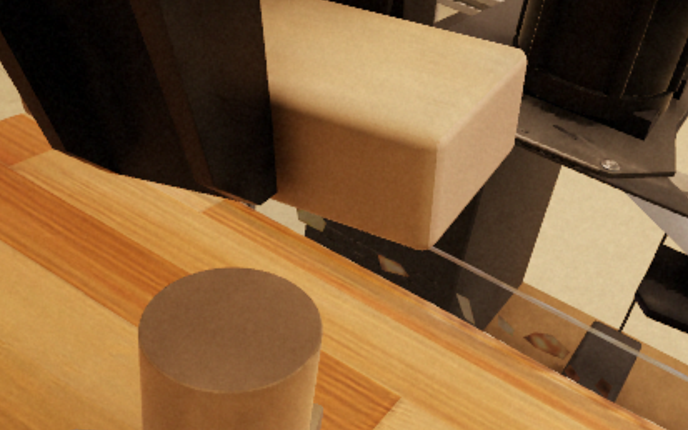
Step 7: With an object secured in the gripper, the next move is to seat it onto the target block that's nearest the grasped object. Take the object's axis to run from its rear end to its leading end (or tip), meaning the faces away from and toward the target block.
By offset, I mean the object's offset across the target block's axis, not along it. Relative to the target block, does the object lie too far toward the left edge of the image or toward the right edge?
It lies too far toward the right edge.

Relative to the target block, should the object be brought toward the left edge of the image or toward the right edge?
It should be brought toward the left edge.

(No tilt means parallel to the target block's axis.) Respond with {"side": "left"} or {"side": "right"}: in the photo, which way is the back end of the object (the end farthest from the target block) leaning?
{"side": "left"}
